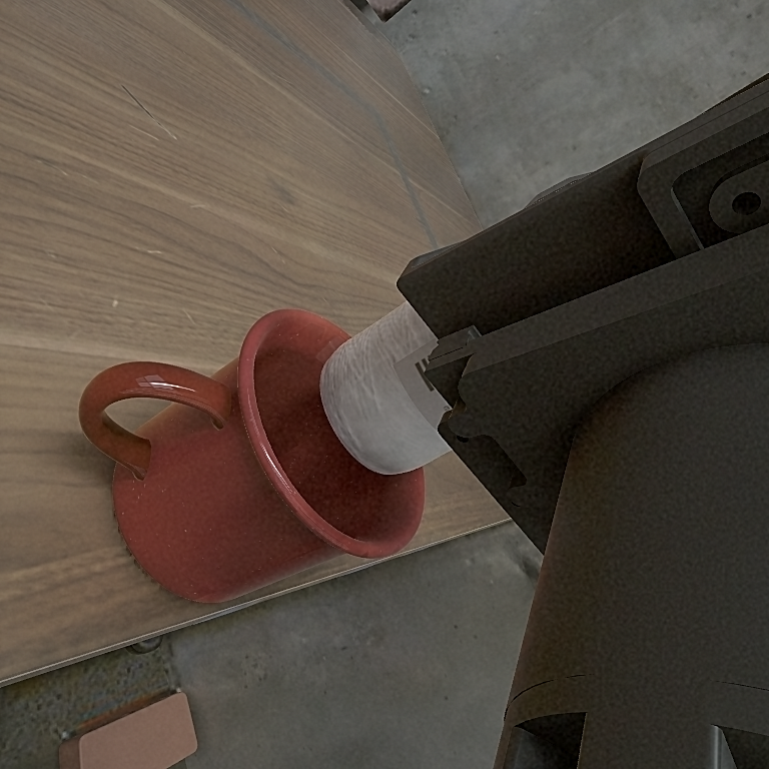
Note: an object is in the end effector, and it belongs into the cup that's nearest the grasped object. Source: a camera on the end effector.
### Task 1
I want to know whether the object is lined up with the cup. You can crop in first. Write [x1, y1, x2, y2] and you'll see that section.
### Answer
[130, 260, 550, 680]
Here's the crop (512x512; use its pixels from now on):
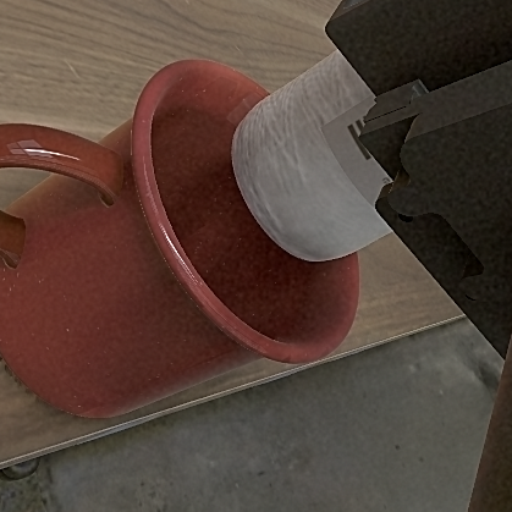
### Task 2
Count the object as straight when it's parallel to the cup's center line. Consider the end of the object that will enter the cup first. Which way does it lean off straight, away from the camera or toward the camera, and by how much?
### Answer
Toward the camera, 4°
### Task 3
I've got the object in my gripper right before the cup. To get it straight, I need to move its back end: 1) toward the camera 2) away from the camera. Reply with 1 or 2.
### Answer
1
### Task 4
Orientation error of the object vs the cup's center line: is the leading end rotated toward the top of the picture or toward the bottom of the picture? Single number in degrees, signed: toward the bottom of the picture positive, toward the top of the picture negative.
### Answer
1
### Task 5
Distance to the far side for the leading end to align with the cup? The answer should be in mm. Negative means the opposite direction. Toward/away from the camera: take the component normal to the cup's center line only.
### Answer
-0.6
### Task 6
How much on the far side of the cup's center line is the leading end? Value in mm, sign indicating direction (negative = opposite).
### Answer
0.6
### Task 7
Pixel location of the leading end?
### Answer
[276, 194]
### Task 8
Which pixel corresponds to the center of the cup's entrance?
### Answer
[265, 199]
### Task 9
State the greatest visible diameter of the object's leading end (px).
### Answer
145
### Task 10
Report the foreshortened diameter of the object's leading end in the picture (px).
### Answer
65
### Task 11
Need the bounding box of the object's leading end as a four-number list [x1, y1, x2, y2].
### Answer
[227, 131, 319, 260]
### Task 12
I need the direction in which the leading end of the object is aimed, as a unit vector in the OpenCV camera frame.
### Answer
[-0.79, 0.48, 0.39]
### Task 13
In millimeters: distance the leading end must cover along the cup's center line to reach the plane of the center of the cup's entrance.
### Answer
3.4 mm
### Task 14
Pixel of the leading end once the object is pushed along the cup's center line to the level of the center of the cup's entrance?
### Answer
[267, 199]
